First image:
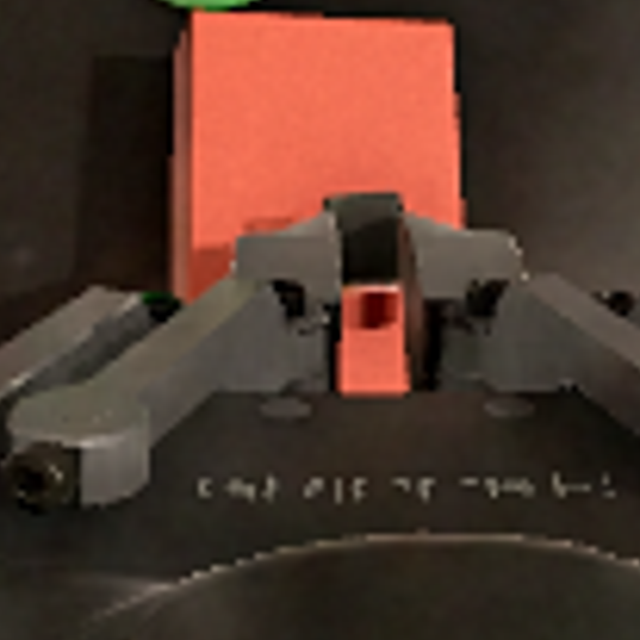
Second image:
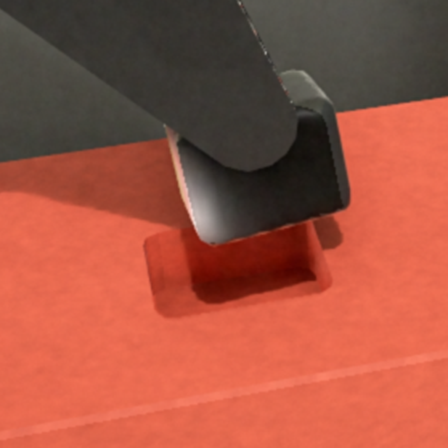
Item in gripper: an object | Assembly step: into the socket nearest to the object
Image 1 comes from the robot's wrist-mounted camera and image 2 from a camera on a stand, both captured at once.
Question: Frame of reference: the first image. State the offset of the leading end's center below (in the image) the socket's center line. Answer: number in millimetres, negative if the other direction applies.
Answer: -3.4

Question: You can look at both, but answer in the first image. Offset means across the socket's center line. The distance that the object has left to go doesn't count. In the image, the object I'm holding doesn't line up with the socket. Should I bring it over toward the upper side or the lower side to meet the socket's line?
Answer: lower

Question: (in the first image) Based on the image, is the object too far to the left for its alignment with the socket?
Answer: No

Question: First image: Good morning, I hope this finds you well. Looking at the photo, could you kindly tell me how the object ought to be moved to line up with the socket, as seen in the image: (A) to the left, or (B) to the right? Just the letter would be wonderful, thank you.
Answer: A

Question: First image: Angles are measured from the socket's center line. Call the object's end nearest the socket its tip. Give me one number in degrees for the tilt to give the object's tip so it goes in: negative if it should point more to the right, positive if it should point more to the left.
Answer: +11°

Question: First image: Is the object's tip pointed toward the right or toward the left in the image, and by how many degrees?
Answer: Toward the right, 11°

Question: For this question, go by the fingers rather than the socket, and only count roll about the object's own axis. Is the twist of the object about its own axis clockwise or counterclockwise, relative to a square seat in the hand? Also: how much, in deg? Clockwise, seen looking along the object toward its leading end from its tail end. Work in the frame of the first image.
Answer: counterclockwise, 5°

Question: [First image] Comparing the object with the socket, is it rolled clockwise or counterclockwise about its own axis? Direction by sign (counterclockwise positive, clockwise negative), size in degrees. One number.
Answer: +3

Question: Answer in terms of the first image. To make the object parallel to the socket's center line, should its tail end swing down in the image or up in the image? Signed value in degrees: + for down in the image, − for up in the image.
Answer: -5

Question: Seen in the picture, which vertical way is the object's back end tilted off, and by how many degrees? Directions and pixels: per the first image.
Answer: Down, 5°
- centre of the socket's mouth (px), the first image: [351, 277]
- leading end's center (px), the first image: [362, 248]
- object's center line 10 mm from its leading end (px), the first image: [364, 238]
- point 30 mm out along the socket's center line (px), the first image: [400, 229]
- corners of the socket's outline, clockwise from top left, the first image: [305, 226], [393, 228], [397, 328], [307, 327]
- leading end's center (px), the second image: [268, 211]
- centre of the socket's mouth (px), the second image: [236, 262]
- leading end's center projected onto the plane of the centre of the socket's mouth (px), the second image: [273, 259]
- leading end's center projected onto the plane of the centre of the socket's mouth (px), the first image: [354, 256]

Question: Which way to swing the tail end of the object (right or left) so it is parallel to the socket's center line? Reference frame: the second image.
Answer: right
